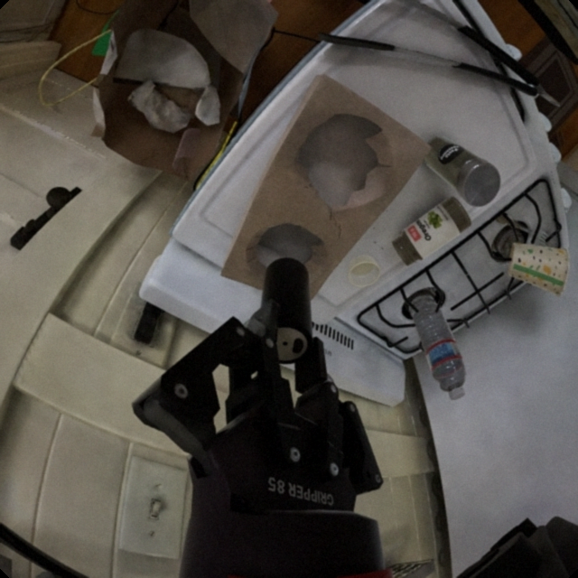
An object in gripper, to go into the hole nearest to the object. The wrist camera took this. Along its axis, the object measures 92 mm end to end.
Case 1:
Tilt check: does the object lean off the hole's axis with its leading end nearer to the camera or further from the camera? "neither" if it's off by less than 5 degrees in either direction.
further
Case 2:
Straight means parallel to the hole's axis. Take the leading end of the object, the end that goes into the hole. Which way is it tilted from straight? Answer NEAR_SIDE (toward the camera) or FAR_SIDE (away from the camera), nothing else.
FAR_SIDE
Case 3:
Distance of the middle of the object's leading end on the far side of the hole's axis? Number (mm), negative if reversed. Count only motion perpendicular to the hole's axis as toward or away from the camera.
1
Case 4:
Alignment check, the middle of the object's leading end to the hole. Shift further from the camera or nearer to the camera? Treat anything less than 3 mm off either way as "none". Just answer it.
none
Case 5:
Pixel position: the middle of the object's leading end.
(286, 277)
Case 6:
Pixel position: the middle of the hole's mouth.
(286, 258)
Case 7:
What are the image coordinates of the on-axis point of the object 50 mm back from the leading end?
(285, 308)
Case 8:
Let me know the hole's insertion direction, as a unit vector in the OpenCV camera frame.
[-0.01, -0.70, 0.71]
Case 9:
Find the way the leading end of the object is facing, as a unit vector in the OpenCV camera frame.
[0.01, -0.52, 0.86]
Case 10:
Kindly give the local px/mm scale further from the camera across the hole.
0.8
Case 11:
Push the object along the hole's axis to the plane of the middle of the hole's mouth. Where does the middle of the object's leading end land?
(286, 259)
